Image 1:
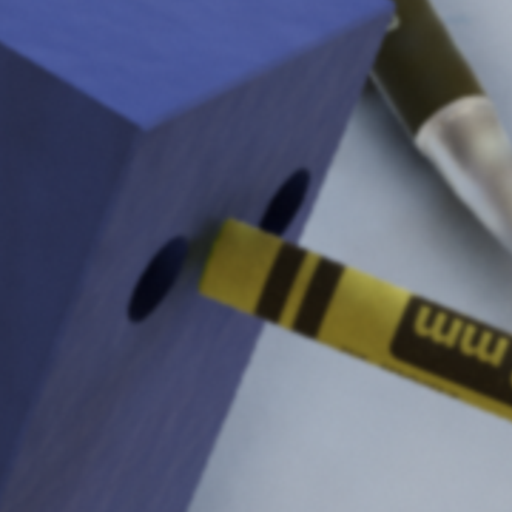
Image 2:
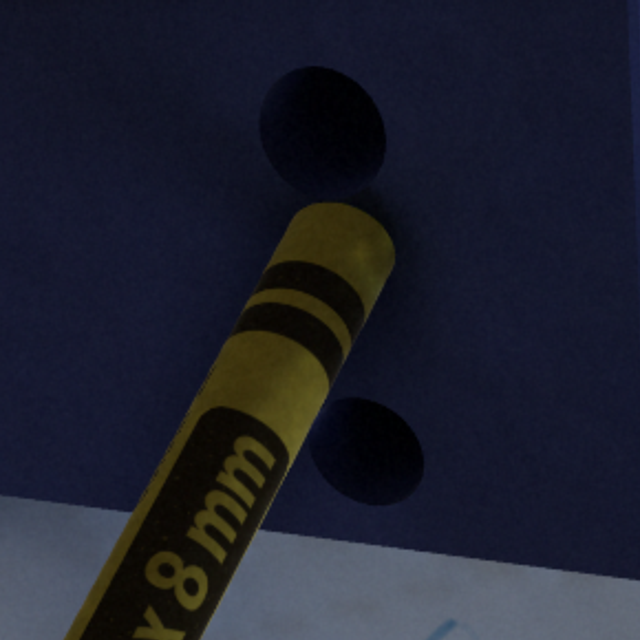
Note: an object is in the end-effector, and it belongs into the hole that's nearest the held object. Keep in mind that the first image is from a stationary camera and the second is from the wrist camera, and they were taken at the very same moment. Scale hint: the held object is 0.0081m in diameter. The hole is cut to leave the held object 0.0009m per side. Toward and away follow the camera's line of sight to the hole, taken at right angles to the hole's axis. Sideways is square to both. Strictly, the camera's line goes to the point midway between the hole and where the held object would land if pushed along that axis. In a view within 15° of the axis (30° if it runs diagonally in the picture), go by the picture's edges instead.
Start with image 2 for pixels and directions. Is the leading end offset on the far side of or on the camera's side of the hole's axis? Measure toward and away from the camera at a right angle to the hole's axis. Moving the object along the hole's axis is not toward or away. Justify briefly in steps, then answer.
Image 2: leading end at (343, 241), hole at (321, 134)
Image 1: leading end at (212, 254), hole at (157, 279)
Let g be the gap along the axis, d the offset away from image 2's camera, and s the offset to the right in image 2
s ≈ 6.6 mm
In image 2 it looks 3.7 mm out along the axis: 0.6 g + 0.8 d - 0.03 s = 3.7
In image 1 it looks 3.3 mm out along the axis: 0.95 g + 0.29 d + 0.11 s = 3.3
Solving: g = 1.6 mm, d = 3.7 mm
So: Far side
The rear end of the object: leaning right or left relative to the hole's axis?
Right
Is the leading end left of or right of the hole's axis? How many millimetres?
Right, 6.6 mm
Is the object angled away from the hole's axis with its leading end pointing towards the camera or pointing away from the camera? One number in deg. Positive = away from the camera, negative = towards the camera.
-10
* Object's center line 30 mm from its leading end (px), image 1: (493, 370)
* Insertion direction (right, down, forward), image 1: [-0.82, -0.49, 0.31]
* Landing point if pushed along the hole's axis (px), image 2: (353, 230)
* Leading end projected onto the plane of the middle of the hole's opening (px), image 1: (199, 246)
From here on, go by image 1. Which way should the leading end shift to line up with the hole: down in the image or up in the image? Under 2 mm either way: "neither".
Down
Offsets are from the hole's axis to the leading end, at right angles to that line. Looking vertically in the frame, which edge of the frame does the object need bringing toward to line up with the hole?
The bottom edge
